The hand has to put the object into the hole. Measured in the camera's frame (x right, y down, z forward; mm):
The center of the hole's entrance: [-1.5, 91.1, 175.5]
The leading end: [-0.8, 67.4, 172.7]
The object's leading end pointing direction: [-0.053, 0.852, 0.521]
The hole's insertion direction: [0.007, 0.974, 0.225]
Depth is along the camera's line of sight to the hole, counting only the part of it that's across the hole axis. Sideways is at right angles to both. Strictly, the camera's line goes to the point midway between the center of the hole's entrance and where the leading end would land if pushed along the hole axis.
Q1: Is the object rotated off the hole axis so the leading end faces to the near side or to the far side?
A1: far side
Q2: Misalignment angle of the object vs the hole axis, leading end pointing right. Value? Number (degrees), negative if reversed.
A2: -3.2
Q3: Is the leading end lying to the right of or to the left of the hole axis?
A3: right
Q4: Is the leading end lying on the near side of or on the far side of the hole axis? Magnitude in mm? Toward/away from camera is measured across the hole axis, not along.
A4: 2.6 mm to the far side
